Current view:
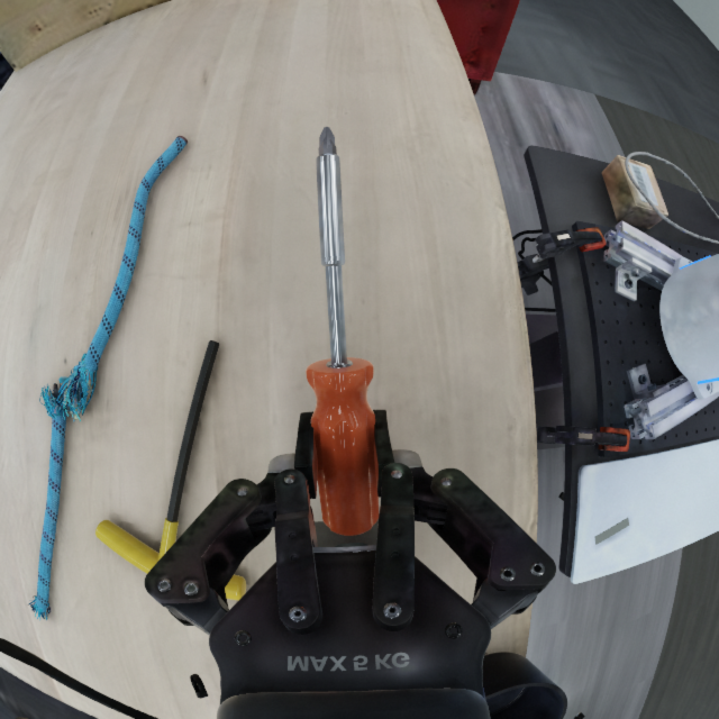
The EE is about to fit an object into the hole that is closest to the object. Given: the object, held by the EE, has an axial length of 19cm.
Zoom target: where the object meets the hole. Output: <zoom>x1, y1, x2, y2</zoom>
<zoom>200, 340, 540, 680</zoom>
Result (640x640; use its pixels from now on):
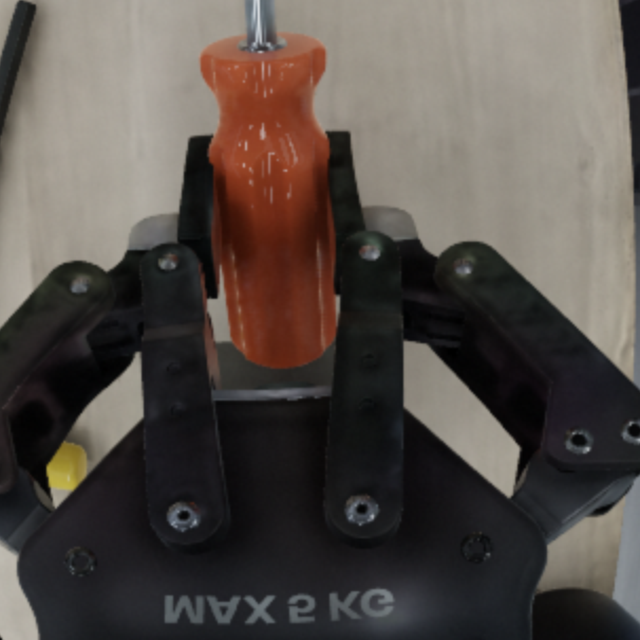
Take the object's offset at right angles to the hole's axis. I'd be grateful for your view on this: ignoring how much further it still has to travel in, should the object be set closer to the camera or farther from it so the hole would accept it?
closer
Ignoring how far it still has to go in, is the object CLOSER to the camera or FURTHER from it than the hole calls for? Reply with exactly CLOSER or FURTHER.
FURTHER
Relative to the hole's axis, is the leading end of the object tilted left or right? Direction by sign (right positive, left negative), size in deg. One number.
-1
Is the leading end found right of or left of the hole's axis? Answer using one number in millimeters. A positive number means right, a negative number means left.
2.0
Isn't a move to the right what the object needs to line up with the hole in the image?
No
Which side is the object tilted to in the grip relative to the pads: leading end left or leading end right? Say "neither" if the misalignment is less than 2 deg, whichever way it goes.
neither
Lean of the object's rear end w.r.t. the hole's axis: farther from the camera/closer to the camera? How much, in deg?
0 deg
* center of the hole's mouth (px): (285, 418)
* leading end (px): (284, 341)
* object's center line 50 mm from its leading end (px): (271, 184)
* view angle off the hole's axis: 45 deg
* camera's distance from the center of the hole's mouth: 19.4 cm
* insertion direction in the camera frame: [0.07, 0.97, 0.25]
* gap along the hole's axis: 10.8 mm
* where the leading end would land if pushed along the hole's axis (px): (287, 369)
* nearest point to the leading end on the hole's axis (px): (282, 389)
